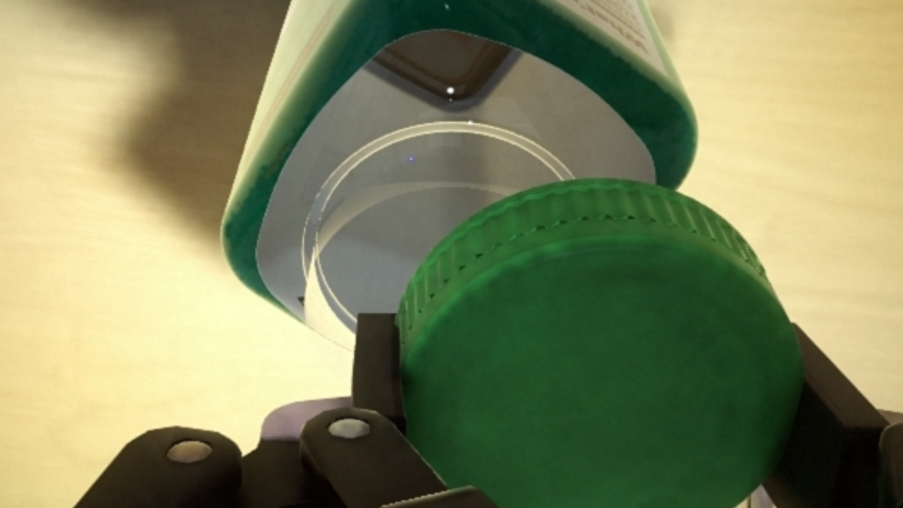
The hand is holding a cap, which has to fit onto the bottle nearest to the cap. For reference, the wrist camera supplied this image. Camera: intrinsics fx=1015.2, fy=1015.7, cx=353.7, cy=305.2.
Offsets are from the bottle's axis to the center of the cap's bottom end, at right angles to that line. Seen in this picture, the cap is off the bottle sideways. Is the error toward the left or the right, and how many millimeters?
Toward the right, 21.0 mm
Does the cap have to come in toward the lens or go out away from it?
out
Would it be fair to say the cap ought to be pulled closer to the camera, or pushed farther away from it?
pushed
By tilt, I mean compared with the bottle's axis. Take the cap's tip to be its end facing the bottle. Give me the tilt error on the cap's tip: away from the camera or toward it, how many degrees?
Away from the camera, 4°
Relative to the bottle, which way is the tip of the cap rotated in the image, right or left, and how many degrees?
Left, 2 degrees
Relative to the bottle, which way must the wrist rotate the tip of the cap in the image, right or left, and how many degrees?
Right, 2 degrees
